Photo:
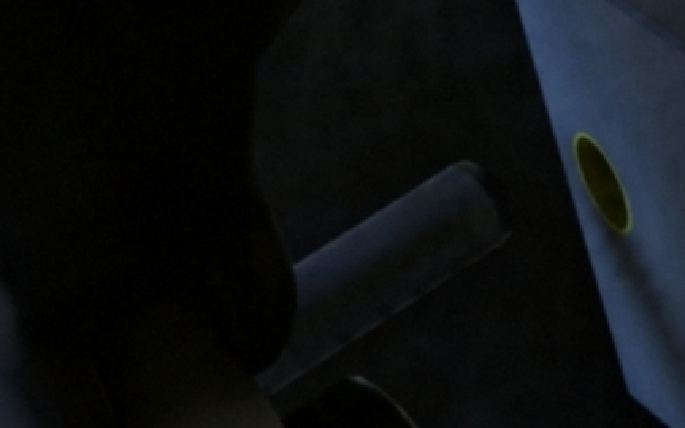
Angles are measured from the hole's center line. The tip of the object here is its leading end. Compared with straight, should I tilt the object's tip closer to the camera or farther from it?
Closer to the camera.
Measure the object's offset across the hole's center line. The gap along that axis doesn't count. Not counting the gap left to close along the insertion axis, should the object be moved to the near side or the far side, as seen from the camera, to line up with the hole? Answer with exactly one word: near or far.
near
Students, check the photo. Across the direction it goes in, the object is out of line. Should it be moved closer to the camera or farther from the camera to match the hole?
Closer
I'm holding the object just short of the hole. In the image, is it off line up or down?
up
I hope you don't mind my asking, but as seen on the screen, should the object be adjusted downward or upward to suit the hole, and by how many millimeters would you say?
Downward, 3.5 mm
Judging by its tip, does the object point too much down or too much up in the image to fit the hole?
up
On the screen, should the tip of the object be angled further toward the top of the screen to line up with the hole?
No
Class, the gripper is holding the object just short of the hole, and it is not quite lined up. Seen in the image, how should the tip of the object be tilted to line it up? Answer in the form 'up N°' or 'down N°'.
down 7°
